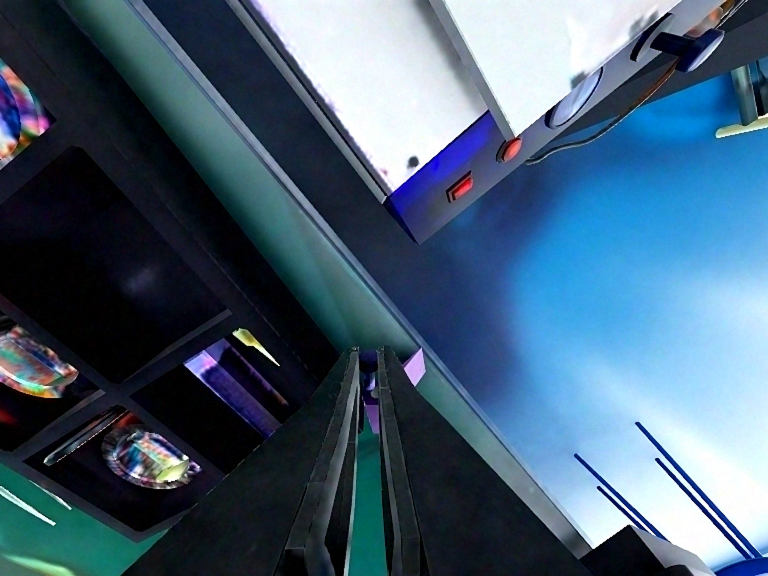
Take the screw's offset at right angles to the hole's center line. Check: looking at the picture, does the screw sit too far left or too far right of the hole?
Too far left

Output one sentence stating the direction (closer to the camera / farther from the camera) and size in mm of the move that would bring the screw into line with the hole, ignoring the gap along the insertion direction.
Move it 2.3 mm closer to the camera.

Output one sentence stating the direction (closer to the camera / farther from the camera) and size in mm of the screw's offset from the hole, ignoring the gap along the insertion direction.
The screw is 2.3 mm farther from the camera.

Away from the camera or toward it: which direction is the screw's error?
Away from the camera.

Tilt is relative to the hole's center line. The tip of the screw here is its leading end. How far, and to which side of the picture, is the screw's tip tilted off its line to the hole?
10° to the left

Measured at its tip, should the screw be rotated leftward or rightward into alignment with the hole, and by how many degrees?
Rightward, 10°

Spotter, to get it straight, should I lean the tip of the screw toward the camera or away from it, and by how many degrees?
Toward the camera, 6°

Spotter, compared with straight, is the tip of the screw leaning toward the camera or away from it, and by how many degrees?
Away from the camera, 6°

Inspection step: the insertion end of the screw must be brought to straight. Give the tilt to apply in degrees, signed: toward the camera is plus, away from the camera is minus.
6°
